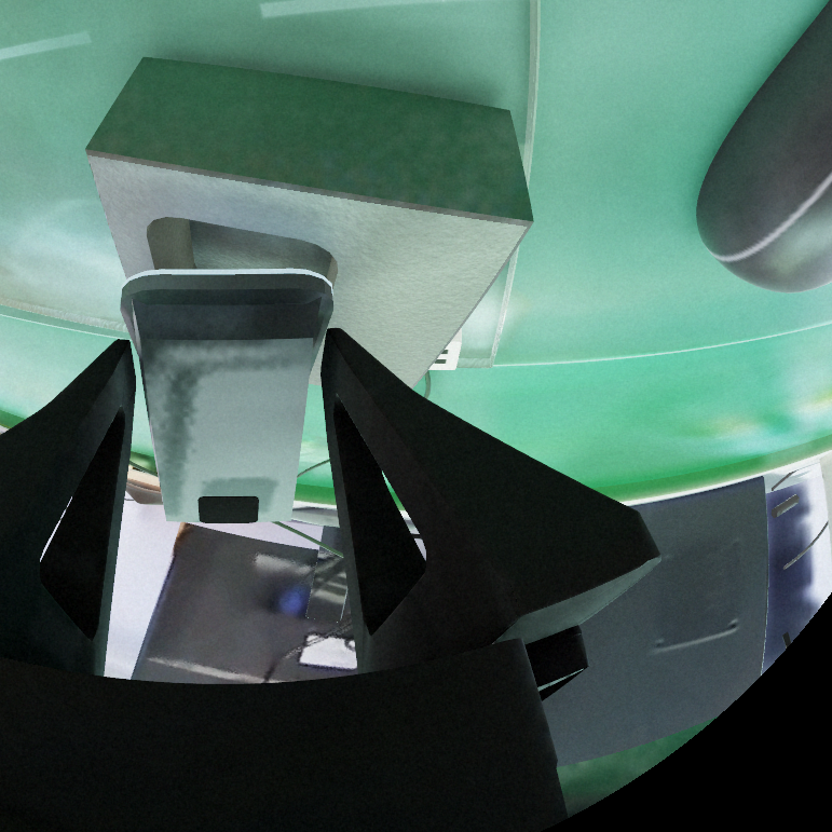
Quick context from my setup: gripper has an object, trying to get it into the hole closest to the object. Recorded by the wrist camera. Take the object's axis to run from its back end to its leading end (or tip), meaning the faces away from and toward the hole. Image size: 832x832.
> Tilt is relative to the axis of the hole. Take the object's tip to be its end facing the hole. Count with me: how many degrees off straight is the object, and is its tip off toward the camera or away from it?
1.6 degrees, away from the camera.
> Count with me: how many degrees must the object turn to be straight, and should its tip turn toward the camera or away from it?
1.6 degrees, toward the camera.
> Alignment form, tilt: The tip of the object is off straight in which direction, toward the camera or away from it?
The tip is off straight by 1.6° away from the camera.
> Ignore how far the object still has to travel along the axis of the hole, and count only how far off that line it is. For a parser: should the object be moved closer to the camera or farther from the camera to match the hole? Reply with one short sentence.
It should be moved farther from the camera.
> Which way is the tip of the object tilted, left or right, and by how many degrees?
Left, 14.2 degrees
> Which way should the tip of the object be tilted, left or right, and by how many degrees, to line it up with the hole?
Right, 14.2 degrees
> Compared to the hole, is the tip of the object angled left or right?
Left.
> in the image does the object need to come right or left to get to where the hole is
right
